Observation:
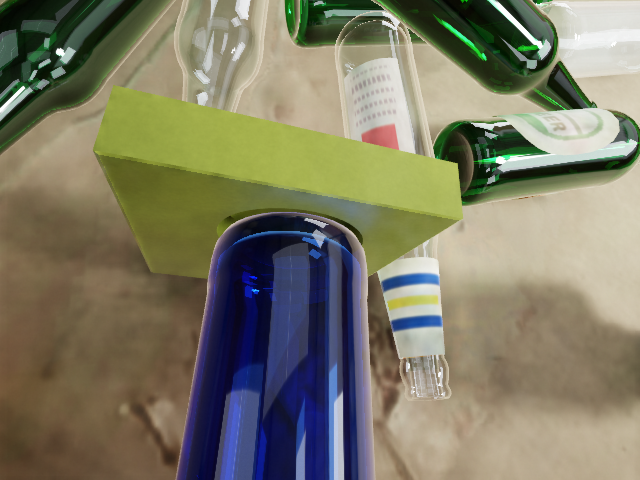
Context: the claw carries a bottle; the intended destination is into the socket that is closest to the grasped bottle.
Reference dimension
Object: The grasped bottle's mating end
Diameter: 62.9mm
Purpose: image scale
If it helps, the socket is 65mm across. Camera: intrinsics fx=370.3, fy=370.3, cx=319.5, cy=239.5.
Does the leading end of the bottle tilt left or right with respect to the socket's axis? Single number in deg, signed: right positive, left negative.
-1
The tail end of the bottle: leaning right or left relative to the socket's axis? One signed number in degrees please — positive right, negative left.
+1
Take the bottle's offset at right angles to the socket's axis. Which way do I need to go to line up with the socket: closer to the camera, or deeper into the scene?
Deeper into the scene.
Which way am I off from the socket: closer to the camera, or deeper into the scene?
Closer to the camera.
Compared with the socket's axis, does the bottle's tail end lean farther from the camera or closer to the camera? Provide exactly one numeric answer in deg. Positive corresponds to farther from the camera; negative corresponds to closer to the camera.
-7
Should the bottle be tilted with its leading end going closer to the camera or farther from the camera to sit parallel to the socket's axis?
Closer
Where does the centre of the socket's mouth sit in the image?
(290, 240)
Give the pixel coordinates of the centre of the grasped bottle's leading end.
(291, 244)
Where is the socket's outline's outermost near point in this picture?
(292, 208)
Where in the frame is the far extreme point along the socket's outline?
(289, 262)
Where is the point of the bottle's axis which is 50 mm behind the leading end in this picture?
(284, 366)
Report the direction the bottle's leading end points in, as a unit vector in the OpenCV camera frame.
[0.02, -0.88, 0.47]
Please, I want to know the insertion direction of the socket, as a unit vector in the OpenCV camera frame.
[0.05, -0.93, 0.36]
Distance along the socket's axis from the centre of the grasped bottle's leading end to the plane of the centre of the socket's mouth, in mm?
5 mm
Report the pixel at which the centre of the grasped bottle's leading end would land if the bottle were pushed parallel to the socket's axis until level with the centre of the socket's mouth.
(292, 233)
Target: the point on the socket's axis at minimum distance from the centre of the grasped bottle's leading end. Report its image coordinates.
(289, 250)
